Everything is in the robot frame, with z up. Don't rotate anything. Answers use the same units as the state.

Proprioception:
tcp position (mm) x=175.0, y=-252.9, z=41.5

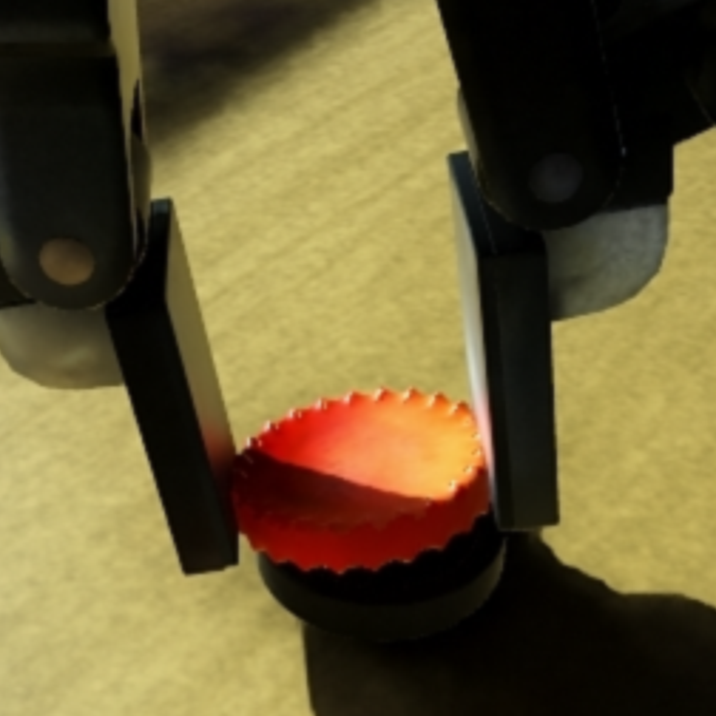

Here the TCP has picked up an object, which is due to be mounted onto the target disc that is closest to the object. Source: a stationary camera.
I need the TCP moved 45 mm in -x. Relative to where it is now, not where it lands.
x=-45.0, y=0.0, z=0.0
